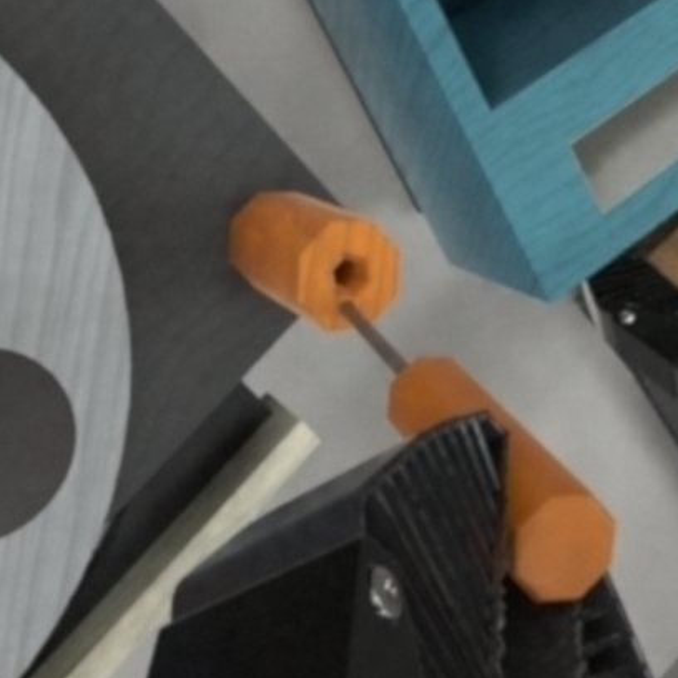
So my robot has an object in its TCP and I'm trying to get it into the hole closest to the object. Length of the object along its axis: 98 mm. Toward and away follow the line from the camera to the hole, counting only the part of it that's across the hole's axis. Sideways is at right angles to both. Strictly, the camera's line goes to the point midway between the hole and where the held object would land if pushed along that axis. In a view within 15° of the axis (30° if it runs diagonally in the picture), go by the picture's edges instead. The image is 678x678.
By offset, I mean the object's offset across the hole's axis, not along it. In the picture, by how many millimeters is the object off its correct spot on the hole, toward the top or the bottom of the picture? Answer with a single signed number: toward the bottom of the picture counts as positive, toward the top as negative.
+5.8 mm
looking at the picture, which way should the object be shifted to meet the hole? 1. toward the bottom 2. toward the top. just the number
2
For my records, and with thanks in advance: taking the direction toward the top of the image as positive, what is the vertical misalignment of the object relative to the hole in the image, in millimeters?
-5.8 mm
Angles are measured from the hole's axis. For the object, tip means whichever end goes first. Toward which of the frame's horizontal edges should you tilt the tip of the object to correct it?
Toward the bottom edge
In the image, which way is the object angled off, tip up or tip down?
Tip up
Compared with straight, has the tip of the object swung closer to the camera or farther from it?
farther
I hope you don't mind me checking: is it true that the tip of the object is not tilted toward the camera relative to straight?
Yes
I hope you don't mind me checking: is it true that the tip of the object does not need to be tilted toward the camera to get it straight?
No
